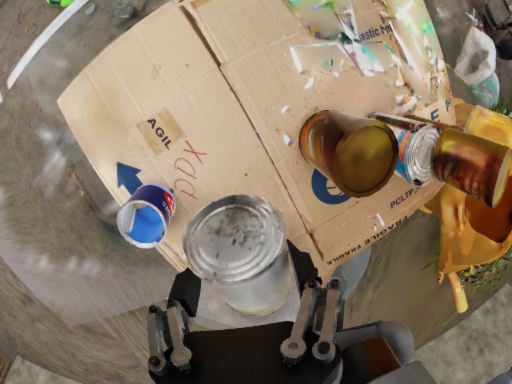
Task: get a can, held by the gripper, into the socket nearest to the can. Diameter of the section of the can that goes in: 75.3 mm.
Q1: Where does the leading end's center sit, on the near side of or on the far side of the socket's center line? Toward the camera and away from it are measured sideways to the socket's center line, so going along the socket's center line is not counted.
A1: Near side
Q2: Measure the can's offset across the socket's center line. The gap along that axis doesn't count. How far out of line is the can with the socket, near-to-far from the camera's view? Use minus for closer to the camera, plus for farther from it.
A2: -8.3 mm
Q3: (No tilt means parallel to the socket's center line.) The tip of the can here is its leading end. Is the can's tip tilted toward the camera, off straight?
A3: No.
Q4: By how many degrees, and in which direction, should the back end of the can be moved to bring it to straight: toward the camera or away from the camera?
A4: 6.9°, away from the camera
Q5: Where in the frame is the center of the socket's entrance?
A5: (254, 286)
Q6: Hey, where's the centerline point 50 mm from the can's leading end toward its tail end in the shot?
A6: (246, 262)
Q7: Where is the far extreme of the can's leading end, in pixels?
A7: (261, 251)
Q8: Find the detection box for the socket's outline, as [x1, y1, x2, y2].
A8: [220, 259, 286, 317]
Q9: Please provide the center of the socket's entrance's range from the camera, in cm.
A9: 26.9 cm
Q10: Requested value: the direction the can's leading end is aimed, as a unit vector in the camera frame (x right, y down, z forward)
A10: [0.16, 0.68, 0.71]
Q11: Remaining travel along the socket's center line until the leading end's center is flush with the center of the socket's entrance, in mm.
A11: Unclear from this far: probably 5 to 33 mm. A closer look would settle it.
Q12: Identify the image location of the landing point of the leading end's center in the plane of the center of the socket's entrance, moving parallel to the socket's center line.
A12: (253, 293)
